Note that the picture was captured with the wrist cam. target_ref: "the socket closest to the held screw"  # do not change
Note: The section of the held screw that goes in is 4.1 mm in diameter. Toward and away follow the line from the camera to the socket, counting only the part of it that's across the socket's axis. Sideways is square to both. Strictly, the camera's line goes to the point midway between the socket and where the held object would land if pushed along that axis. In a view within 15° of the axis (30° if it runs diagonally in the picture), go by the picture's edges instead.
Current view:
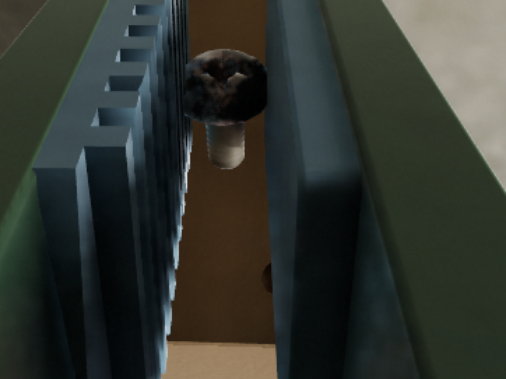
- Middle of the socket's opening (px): (281, 276)
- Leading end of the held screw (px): (226, 156)
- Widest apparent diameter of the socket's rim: 42 px
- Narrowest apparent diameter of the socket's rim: 35 px
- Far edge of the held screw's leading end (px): (220, 144)
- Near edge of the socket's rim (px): (289, 292)
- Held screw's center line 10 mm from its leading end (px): (223, 94)
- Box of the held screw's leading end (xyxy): [208, 143, 244, 171]
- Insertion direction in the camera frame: [0.29, 0.63, 0.72]
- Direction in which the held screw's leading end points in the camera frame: [0.02, 0.66, 0.75]
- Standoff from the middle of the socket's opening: 24 mm
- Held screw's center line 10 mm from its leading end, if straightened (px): (197, 97)
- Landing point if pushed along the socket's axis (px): (279, 266)
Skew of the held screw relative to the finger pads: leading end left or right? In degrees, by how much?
Right, 1 deg
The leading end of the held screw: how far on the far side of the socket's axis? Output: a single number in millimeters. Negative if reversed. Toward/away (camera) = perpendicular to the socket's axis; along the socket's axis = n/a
+2
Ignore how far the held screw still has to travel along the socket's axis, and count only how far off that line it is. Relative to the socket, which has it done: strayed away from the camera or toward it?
away
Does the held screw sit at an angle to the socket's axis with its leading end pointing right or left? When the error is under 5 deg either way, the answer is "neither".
Left
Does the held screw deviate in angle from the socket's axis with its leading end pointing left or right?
Left
